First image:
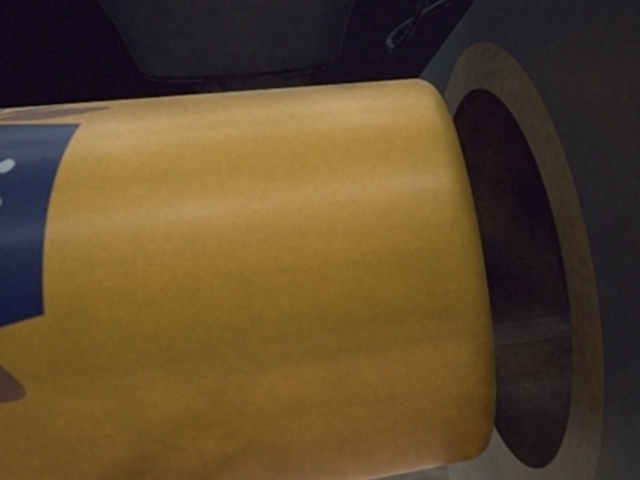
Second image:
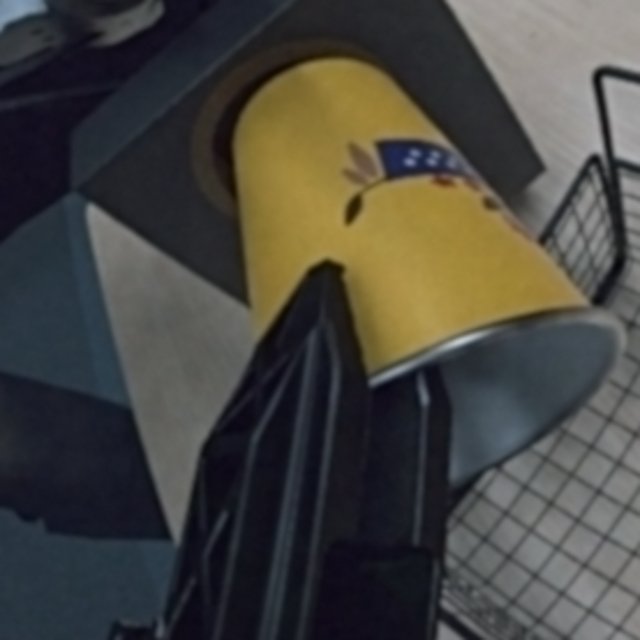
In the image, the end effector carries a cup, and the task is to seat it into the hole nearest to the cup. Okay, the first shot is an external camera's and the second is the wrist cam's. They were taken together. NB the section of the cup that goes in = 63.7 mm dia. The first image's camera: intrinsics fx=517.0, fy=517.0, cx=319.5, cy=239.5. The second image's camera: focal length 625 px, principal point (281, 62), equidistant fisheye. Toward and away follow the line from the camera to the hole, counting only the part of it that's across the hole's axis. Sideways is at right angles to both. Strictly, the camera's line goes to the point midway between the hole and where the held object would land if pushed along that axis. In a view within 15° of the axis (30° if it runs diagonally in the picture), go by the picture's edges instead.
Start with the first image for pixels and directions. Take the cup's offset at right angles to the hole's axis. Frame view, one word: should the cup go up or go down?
down
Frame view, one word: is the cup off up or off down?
up
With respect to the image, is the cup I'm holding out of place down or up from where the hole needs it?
up
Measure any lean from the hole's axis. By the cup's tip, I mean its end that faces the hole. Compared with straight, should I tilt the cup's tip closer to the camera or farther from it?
Farther from the camera.
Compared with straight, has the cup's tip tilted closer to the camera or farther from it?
Closer to the camera.
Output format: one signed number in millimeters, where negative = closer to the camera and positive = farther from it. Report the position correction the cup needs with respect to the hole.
8.5
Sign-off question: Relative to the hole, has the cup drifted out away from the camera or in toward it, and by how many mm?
In toward the camera, 8.5 mm
